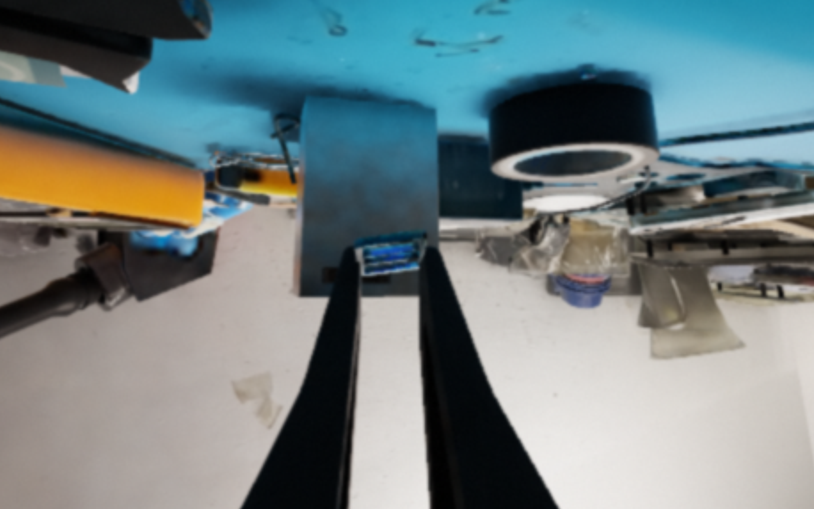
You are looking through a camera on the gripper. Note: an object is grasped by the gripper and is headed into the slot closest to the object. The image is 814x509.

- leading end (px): [390, 269]
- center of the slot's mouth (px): [357, 275]
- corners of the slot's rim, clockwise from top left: [325, 267], [388, 268], [388, 283], [324, 283]
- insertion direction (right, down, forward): [-0.25, 0.21, 0.94]
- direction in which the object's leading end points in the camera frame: [-0.07, 0.35, 0.94]
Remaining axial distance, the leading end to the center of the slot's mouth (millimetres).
Can't tell exactly from nearly end-on: probably 14 to 30 mm. A side view would help.
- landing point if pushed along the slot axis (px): [369, 270]
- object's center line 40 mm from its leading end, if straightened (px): [449, 266]
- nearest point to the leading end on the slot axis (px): [376, 275]
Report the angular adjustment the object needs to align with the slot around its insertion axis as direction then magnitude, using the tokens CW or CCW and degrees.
CW 6.9
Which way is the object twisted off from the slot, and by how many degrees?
Counterclockwise, 6.9°
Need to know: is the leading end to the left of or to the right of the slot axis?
right
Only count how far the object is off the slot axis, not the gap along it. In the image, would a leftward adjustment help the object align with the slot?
Yes
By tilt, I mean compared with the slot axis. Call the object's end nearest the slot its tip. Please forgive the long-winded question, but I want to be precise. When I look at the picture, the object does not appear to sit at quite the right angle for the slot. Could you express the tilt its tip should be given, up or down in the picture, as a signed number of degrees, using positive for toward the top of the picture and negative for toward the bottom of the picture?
+7.8°
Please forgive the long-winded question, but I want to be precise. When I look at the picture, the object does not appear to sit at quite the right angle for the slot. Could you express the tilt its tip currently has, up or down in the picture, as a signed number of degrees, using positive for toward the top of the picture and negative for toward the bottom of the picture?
-7.8°
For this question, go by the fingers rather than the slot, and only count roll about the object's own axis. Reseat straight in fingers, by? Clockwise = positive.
+7.9°
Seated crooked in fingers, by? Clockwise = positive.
-7.9°
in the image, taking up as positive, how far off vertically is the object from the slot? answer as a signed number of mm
+1.7 mm
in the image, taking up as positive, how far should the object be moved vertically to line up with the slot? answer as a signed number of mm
-1.7 mm
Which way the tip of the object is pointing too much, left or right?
It points too much to the right.
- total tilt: 13.0°
